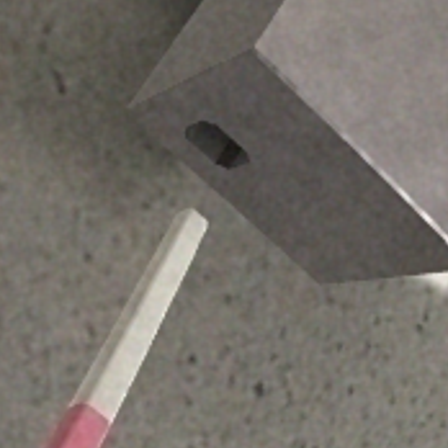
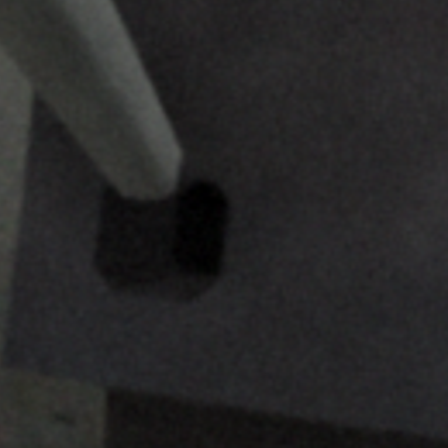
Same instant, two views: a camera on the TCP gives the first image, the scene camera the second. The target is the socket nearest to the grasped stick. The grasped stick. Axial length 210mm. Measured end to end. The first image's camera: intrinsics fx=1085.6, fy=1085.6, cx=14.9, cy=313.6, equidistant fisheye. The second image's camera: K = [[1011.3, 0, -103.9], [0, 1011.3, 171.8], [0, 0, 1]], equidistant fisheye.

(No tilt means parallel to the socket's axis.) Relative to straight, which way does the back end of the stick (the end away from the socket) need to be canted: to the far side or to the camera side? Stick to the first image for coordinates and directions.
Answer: Far side

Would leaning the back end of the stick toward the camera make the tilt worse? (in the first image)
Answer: Yes

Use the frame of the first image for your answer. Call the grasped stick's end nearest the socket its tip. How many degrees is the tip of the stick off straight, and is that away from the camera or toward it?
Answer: 16°, away from the camera

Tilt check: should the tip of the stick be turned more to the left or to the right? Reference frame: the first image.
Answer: right

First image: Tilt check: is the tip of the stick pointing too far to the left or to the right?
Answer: left

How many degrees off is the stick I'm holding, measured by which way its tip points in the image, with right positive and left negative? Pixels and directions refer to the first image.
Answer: -4°

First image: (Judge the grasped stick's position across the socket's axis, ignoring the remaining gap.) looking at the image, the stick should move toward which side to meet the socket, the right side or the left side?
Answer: the left side

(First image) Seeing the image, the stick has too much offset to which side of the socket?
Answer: The right

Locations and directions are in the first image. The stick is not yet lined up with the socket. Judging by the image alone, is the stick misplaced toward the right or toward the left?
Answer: Toward the right

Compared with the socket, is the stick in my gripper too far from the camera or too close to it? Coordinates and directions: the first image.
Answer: It's too close to the camera.
